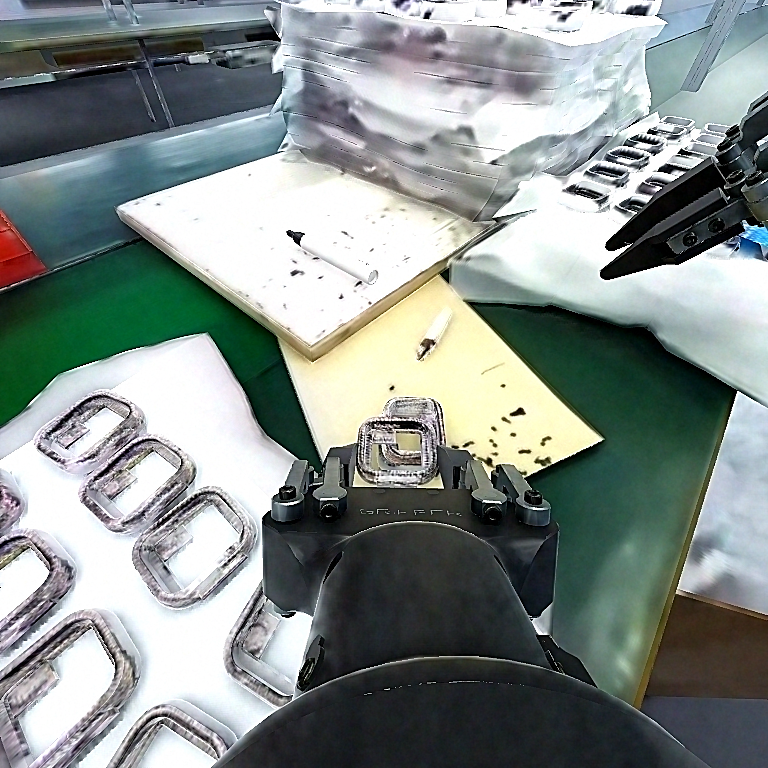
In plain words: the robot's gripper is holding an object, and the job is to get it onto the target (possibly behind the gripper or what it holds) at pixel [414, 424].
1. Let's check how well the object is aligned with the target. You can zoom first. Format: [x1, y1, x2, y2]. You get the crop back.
[330, 310, 580, 560]
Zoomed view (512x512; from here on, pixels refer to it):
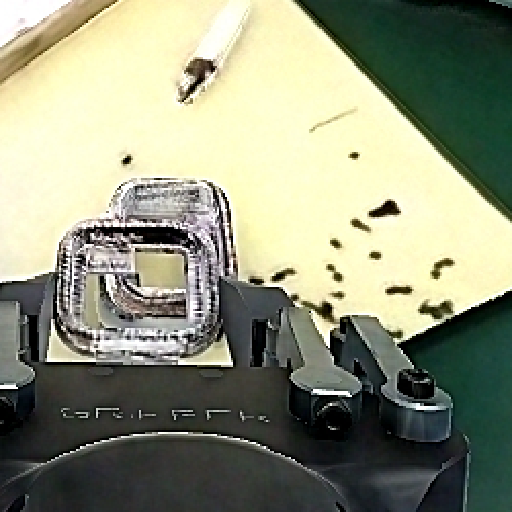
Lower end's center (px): (136, 294)
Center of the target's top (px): (172, 233)
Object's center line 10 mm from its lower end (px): (137, 278)
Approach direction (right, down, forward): [-0.01, 0.65, 0.76]
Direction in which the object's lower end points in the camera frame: [-0.02, 0.63, 0.78]
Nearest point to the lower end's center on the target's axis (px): (172, 231)
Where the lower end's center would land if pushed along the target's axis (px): (136, 296)

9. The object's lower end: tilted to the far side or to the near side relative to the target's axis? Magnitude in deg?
1.1° to the far side

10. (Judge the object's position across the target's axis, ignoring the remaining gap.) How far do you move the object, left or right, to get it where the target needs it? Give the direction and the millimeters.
9.3 mm right

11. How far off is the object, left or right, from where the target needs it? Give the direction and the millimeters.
9.3 mm left

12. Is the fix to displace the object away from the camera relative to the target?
Yes

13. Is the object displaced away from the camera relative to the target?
No
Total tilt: 1.2°
